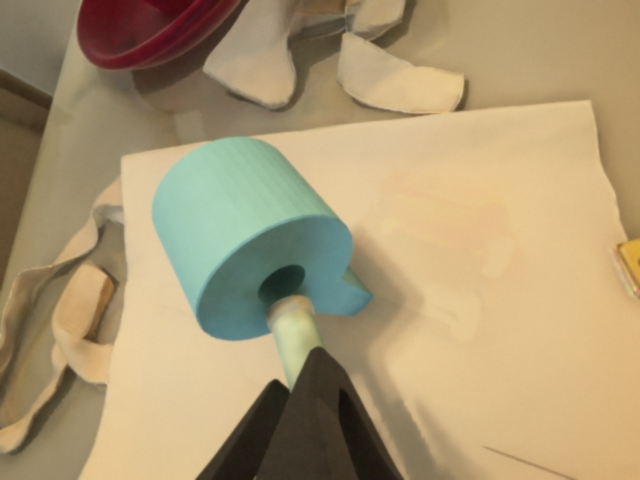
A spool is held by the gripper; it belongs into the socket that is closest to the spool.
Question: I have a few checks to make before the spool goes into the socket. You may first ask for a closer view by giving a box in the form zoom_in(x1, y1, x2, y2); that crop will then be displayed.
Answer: zoom_in(230, 250, 390, 410)
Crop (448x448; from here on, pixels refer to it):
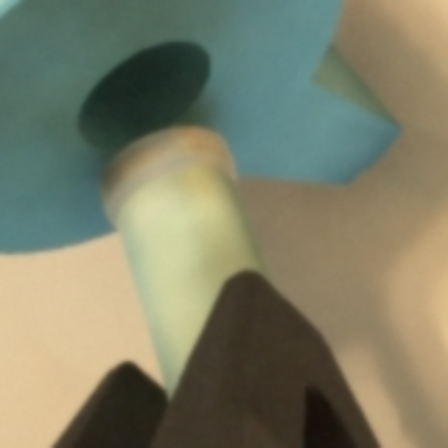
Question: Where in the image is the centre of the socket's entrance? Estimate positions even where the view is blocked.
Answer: (146, 96)
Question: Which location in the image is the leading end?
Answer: (162, 164)
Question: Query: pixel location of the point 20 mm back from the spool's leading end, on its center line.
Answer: (208, 297)
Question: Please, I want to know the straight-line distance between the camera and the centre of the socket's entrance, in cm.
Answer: 13.9 cm
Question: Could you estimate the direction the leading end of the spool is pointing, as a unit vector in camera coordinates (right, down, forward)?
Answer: [-0.33, -0.70, 0.63]
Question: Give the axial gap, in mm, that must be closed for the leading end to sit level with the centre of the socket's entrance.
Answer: 2.7 mm
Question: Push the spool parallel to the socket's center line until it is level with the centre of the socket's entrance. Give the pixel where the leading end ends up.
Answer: (152, 149)
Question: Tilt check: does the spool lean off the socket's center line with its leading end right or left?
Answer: right
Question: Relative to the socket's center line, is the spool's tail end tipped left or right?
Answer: left
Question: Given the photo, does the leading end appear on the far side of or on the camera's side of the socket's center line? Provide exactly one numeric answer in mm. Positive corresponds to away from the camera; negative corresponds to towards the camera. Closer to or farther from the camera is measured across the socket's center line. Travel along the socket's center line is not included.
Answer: 12.5
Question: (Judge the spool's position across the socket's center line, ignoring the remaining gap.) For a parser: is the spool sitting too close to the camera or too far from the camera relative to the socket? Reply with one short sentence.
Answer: It is too far from the camera.
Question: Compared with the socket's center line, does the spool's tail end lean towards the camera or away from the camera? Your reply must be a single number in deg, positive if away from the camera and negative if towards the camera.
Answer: -4
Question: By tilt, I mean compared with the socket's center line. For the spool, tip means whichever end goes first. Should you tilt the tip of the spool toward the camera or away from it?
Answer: toward
